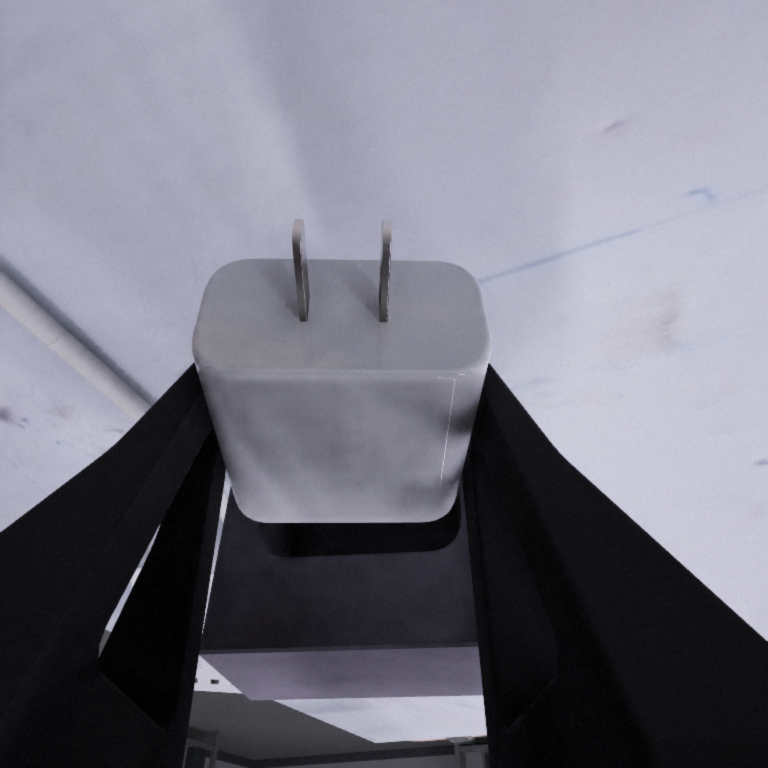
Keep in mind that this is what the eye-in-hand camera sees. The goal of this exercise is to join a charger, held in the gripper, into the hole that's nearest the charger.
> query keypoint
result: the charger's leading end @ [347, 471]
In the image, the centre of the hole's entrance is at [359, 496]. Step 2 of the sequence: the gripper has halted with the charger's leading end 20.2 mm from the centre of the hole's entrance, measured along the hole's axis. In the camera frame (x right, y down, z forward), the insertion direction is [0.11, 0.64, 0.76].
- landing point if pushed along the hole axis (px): [359, 513]
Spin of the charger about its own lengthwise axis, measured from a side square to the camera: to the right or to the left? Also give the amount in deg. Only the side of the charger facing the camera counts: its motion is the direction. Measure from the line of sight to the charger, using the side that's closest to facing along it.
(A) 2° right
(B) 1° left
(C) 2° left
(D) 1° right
C
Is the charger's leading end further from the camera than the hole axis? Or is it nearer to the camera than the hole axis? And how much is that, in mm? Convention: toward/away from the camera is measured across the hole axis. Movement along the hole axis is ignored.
nearer, 5 mm
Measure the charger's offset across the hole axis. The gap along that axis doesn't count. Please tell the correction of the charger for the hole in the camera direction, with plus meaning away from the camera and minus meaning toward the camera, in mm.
+5 mm
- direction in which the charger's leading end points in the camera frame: [-0.03, 0.65, 0.75]
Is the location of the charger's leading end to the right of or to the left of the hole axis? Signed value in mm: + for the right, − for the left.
-1
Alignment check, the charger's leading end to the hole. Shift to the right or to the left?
right
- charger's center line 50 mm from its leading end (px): [343, 302]
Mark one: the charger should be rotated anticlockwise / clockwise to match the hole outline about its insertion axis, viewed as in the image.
clockwise
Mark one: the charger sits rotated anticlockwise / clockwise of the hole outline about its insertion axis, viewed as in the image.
anticlockwise
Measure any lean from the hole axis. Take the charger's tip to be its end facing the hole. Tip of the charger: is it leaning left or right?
Left.
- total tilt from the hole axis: 8°
